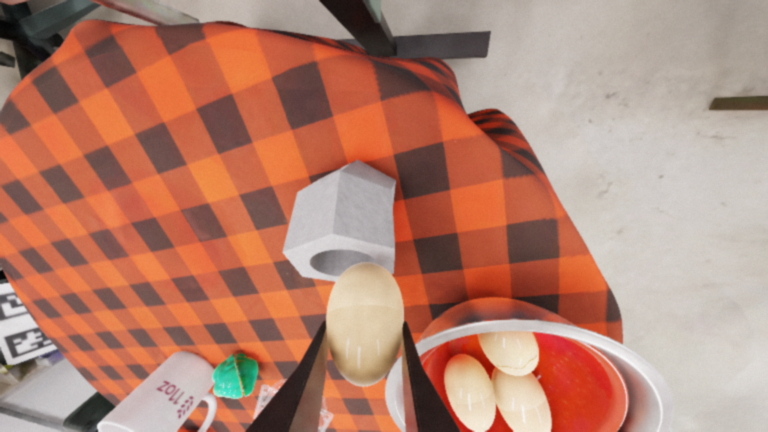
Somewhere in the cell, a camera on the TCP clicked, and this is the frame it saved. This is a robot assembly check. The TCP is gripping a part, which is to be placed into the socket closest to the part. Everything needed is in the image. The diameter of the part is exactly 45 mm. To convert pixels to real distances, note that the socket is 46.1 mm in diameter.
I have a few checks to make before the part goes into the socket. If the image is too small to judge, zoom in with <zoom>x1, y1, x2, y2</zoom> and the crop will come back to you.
<zoom>270, 180, 490, 400</zoom>
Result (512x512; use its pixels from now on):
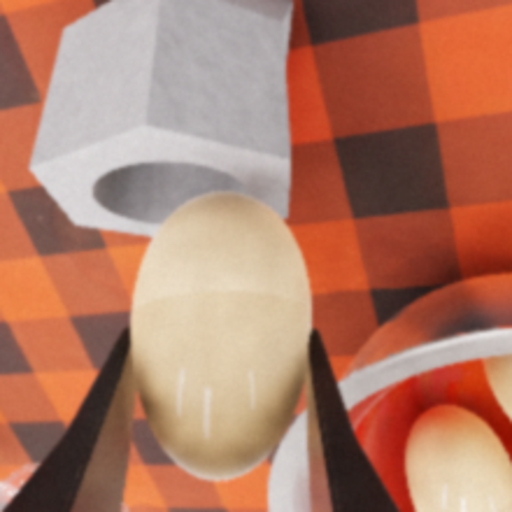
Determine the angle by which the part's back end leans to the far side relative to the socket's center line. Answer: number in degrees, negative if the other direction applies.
1
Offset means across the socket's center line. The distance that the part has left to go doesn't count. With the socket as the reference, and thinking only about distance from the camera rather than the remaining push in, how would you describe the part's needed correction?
Further from the camera
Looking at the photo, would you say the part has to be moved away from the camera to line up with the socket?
Yes
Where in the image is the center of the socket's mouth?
(171, 197)
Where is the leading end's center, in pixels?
(224, 197)
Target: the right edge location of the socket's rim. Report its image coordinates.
(248, 198)
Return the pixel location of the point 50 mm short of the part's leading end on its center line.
(221, 399)
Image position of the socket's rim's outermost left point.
(92, 195)
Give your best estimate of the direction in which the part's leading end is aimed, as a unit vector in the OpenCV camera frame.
[-0.03, -0.82, 0.57]
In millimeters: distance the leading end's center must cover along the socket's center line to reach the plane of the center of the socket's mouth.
4 mm
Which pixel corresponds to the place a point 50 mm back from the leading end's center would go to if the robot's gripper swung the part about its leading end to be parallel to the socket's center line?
(221, 399)
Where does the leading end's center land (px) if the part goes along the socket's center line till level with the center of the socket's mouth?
(224, 184)
